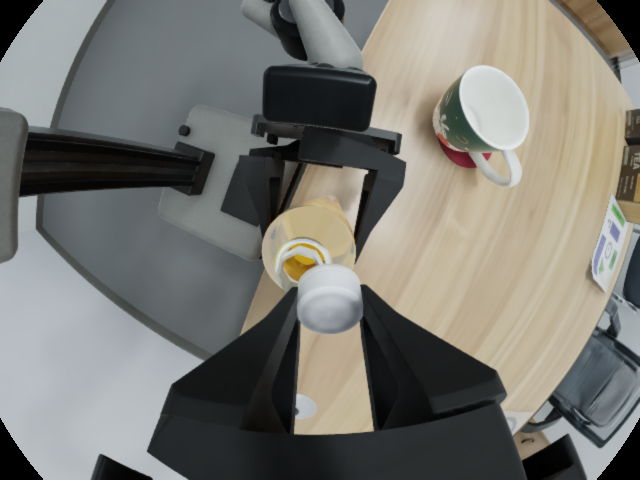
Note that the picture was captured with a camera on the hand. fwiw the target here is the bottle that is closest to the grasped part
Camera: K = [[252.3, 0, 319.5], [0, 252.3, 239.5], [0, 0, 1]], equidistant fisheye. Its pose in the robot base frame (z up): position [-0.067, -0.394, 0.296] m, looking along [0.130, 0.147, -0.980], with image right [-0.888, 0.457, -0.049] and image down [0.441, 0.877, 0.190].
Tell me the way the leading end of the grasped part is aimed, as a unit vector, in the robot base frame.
[-0.10, -0.29, -0.95]
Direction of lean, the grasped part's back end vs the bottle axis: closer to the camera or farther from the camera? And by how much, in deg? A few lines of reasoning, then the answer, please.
Leading end at (329, 290)
10 mm back along its center line: (329, 304)
If it were straight, that would be at (328, 298)
The difference has a component of 5.9 px farther from the camera
At about 2.09 px/mm, that's 5.9 / 2.09 = 2.8 mm
Its back end leans asin(2.8 / 10) = 16° that way, so its leading end points closer to the camera
Final answer: 16 degrees farther
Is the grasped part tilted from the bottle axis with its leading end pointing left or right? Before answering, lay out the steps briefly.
Leading end at (329, 290)
10 mm back along its center line: (329, 304)
If it were straight, that would be at (328, 298)
The difference has a component of 2.3 px right
At about 2.31 px/mm, that's 2.3 / 2.31 = 1.0 mm
Its back end leans asin(1.0 / 10) = 6° that way, so its leading end points left
Final answer: left
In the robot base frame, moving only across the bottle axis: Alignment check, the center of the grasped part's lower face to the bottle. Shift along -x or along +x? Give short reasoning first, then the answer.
Move right ≈ -15.5 mm, along [-0.78, 0.62, 0.00]
Move farther from the camera ≈ -2.0 mm, along [0.62, 0.78, 0.00]
x: -15.5 × -0.78 + -2.0 × 0.62 = 10.8 mm
Final answer: +x
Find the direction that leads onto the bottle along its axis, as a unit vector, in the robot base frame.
[0.00, 0.00, -1.00]
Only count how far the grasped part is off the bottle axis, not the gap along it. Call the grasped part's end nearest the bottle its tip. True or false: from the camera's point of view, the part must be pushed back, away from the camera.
False
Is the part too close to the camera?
No.
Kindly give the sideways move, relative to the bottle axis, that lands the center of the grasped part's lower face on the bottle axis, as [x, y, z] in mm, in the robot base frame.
[10.9, -11.2, 0.0]
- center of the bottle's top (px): (299, 274)
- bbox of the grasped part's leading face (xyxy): [297, 263, 361, 312]
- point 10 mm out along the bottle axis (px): (296, 281)
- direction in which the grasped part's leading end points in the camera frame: [0.00, -0.48, 0.88]
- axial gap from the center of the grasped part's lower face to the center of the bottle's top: 7.2 mm
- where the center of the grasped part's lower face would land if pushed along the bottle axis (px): (329, 284)
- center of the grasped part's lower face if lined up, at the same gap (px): (297, 279)
